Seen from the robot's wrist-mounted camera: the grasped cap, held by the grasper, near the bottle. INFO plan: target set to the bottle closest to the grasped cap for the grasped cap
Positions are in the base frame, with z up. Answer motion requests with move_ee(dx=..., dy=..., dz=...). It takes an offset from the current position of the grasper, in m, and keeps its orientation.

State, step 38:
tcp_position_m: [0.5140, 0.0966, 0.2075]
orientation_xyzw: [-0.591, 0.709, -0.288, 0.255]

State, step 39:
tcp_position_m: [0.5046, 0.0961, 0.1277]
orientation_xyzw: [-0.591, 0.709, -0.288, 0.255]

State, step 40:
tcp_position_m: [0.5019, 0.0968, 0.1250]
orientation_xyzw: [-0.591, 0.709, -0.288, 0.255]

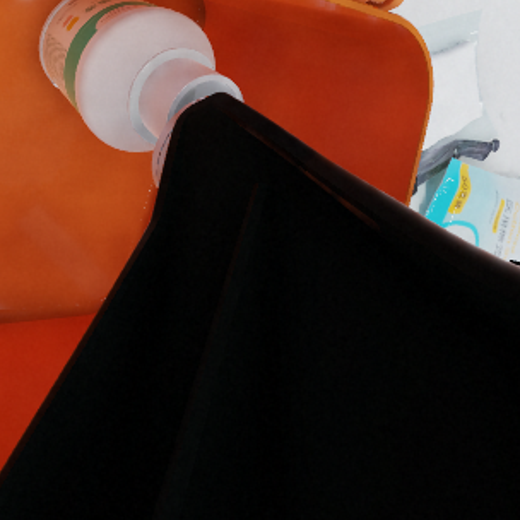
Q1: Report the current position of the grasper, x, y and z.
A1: [0.5019, 0.0968, 0.1250]
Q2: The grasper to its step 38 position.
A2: move_ee(dx=0.0121, dy=-0.0002, dz=0.0825)
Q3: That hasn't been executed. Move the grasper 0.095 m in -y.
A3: move_ee(dx=0.0000, dy=-0.0950, dz=0.0000)
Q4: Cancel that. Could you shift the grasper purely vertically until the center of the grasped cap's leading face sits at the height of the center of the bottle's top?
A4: move_ee(dx=0.0000, dy=0.0000, dz=-0.0053)
